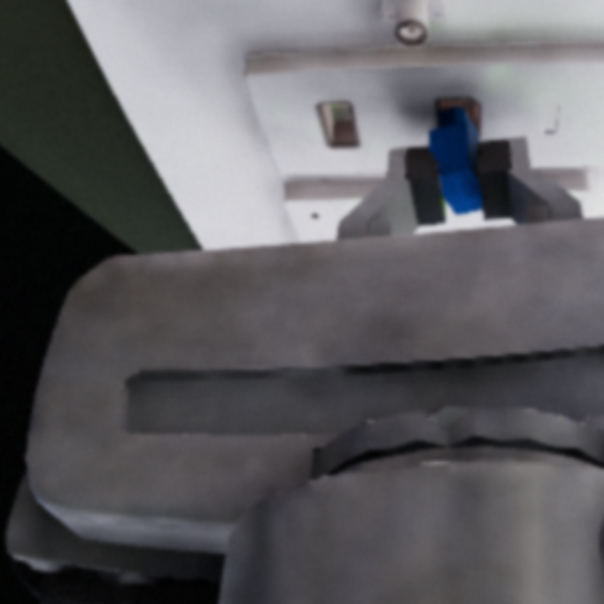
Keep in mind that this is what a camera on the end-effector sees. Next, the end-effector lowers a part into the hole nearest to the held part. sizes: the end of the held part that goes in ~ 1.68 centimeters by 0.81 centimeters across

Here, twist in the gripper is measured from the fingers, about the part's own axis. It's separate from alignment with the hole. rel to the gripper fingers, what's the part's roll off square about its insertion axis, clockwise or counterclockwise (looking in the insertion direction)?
counterclockwise
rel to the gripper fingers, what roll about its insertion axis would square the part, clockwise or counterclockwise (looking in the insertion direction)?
clockwise
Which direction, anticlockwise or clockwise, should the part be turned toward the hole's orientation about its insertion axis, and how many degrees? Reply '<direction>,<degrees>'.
clockwise,19.3
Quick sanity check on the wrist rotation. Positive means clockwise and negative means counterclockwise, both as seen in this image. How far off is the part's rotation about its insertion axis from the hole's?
-19.3°
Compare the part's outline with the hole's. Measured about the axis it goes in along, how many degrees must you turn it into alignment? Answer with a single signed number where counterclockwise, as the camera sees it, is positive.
-19.3 degrees
